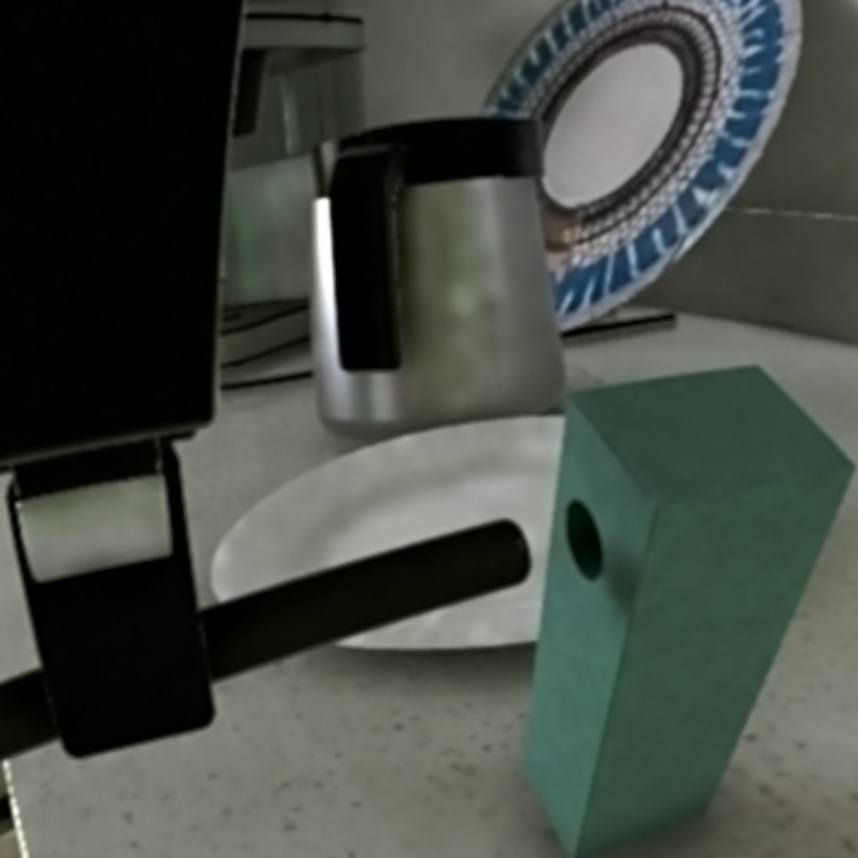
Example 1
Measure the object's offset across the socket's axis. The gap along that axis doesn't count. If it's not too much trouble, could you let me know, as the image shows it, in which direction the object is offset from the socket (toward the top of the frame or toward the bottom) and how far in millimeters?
Toward the top of the frame, 1 mm

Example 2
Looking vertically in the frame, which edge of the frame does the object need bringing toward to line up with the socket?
The bottom edge

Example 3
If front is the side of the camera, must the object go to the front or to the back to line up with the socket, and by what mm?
To the back, 2 mm.

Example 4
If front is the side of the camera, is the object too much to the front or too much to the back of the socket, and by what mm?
Too much to the front, 2 mm.

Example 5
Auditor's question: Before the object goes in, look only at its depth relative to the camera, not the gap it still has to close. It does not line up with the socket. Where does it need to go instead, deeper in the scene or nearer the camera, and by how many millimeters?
Deeper in the scene, 2 mm
